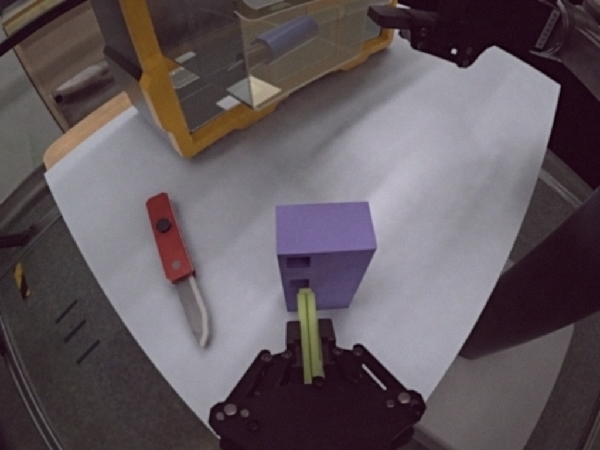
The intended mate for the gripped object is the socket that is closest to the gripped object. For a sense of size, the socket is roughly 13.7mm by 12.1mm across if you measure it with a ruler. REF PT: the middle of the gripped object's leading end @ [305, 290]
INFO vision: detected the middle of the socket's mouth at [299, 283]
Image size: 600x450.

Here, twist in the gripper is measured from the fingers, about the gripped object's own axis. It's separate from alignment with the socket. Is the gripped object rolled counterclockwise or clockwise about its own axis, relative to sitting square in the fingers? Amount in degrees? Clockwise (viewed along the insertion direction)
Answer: 0°

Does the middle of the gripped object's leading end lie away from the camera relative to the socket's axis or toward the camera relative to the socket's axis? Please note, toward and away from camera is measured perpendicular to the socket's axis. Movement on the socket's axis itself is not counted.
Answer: Away

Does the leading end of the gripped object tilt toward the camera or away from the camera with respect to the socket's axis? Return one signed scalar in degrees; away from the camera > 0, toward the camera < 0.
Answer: -1

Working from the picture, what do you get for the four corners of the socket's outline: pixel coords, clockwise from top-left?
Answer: [288, 280], [309, 279], [309, 286], [289, 287]

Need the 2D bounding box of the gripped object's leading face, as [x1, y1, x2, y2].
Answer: [299, 287, 311, 293]

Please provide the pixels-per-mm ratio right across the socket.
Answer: 1.7

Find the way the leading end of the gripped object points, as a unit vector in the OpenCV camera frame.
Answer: [-0.06, -0.87, 0.50]

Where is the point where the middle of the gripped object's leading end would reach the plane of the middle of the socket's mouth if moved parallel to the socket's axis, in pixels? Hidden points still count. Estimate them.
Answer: [304, 287]
